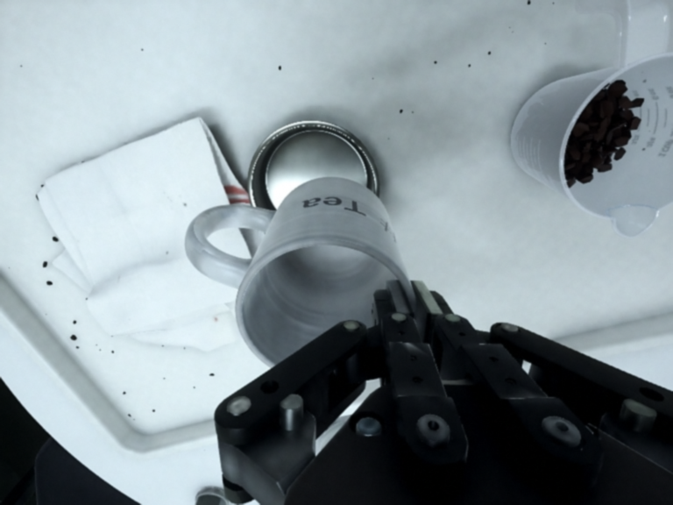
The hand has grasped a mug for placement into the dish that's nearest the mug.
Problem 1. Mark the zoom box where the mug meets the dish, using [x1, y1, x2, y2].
[210, 150, 490, 430]
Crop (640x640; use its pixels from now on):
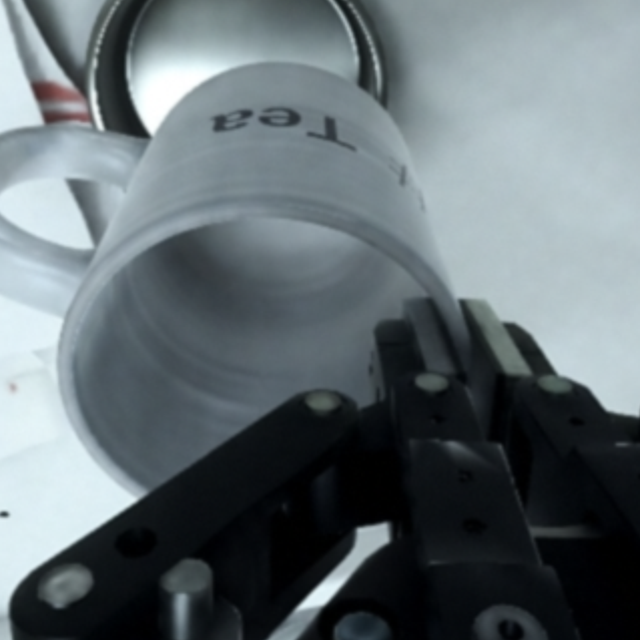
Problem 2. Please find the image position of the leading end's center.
x=278, y=192
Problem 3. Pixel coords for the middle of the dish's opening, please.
x=235, y=95
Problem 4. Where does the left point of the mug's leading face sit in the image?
x=146, y=162
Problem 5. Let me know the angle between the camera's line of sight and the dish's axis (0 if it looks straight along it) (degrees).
15
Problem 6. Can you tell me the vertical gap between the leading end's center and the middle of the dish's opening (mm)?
25.9
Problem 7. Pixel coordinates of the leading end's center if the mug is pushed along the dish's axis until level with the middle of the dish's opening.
x=281, y=164
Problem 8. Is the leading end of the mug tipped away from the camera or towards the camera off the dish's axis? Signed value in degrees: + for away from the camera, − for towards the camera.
-3
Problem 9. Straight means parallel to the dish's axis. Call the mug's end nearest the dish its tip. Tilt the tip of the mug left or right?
Right
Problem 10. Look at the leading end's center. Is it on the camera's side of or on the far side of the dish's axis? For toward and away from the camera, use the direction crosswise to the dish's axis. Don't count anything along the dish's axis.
far side
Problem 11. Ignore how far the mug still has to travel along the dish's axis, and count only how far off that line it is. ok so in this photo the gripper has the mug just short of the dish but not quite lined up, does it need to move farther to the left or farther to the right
farther to the left
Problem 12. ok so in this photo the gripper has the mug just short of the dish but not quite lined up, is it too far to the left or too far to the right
too far to the right
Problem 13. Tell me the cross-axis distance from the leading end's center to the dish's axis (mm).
27.7
